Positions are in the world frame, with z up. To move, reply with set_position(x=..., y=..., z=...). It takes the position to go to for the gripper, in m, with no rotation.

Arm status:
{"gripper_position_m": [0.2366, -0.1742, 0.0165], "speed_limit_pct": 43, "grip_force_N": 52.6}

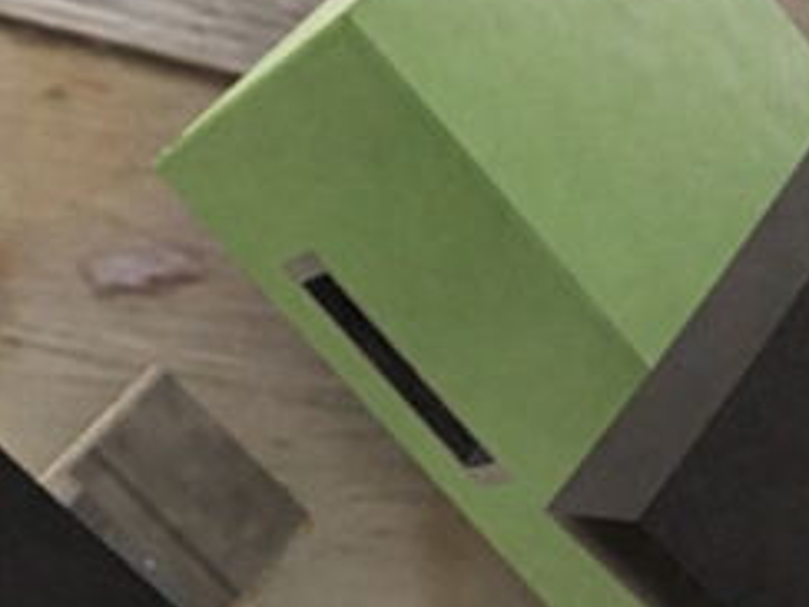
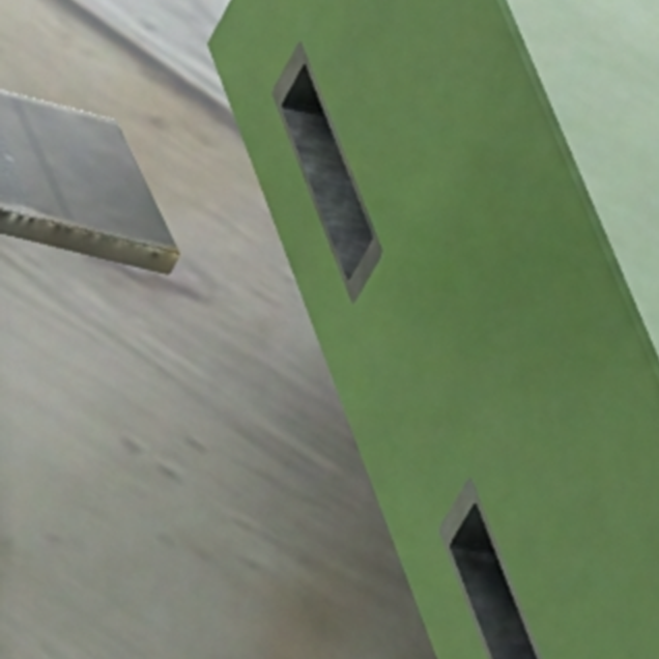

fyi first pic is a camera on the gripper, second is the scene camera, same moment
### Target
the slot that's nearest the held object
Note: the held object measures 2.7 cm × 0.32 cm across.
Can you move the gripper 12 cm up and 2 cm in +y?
set_position(x=0.2366, y=-0.1542, z=0.1365)
